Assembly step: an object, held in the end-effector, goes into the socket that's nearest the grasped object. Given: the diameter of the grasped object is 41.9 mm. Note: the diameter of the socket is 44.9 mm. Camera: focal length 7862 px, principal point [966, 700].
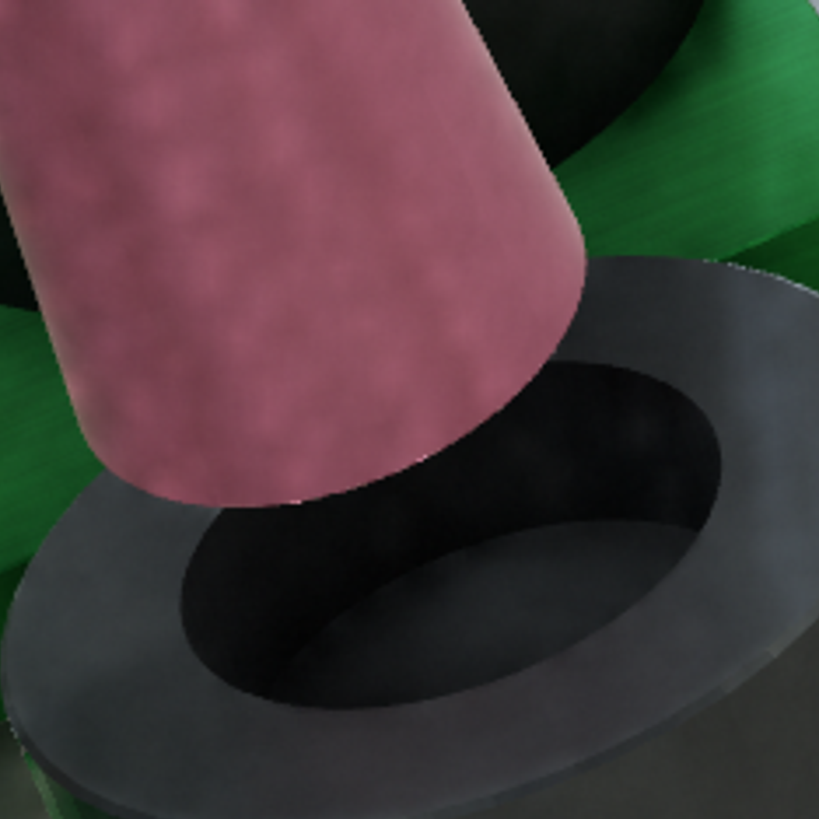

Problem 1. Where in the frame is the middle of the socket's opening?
[449, 531]
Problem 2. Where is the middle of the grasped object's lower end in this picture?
[330, 328]
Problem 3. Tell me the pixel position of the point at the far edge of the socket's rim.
[396, 393]
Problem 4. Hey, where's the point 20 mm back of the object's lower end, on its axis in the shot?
[246, 131]
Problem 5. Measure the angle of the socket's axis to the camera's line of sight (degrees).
58
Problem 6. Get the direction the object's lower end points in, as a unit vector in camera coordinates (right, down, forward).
[0.27, 0.72, 0.64]
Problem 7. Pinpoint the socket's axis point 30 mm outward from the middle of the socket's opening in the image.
[332, 223]
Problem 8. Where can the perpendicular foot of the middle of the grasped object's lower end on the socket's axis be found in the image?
[372, 329]
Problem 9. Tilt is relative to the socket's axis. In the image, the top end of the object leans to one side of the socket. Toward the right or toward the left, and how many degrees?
Toward the left, 2°
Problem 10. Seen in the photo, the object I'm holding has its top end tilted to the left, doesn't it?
Yes
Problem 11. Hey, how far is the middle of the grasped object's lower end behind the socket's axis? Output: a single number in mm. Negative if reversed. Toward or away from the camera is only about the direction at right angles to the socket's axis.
2.5
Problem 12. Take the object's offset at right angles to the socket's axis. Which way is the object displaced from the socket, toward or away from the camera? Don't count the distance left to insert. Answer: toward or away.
away
